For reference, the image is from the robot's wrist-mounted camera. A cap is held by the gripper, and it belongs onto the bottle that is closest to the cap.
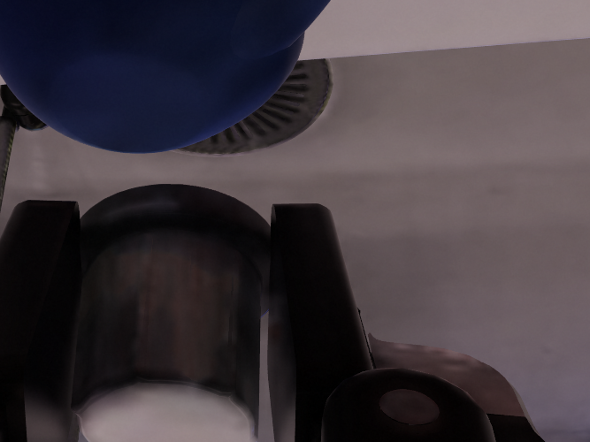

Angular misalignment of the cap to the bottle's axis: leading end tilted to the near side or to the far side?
Far side
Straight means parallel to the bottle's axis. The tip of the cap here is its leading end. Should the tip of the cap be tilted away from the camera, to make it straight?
No
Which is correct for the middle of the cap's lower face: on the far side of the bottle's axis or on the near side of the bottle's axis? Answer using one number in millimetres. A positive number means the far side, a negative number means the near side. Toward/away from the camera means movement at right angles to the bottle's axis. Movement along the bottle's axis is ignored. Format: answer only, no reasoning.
-2.8
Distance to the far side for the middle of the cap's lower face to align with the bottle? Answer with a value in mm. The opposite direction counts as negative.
2.8
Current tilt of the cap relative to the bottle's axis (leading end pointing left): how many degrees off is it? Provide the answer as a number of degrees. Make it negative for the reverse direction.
0
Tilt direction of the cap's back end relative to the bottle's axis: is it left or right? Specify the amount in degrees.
0 deg
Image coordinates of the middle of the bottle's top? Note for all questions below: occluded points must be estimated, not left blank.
[130, 105]
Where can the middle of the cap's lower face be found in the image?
[174, 253]
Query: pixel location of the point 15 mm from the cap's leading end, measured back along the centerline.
[169, 357]
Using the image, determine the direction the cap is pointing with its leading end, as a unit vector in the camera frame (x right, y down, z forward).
[0.06, -0.68, 0.73]
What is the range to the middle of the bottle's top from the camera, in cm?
14.3 cm
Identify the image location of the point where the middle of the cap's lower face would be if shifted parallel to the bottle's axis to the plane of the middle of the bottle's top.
[185, 97]
